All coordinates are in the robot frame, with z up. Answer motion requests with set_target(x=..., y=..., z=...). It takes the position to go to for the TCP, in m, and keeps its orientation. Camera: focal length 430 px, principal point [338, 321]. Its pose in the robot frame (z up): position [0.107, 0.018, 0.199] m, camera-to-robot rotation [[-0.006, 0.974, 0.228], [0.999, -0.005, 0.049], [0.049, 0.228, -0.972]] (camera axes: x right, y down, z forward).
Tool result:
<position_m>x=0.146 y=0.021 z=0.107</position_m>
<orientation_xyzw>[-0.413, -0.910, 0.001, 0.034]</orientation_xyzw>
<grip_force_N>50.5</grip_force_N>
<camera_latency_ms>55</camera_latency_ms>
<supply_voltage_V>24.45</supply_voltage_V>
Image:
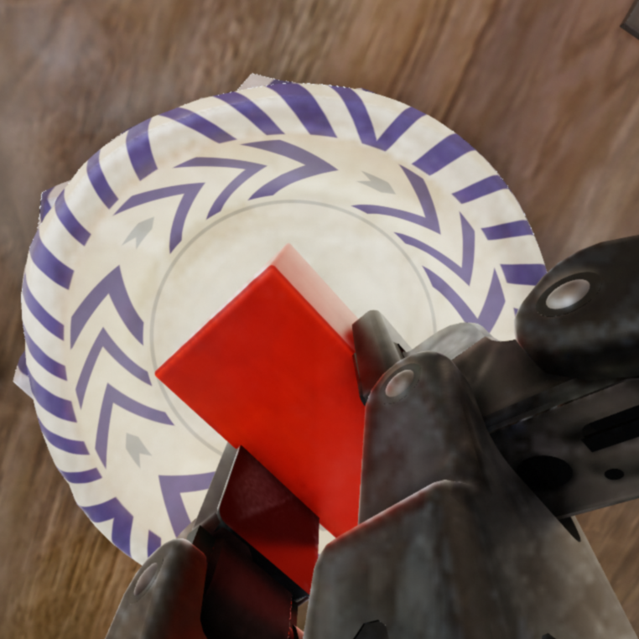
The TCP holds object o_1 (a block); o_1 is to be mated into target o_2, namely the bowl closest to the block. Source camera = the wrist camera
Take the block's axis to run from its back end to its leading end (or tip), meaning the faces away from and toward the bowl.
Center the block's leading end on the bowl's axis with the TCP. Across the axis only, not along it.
set_target(x=0.152, y=0.013, z=0.107)

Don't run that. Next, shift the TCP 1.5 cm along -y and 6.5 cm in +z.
set_target(x=0.146, y=0.006, z=0.172)
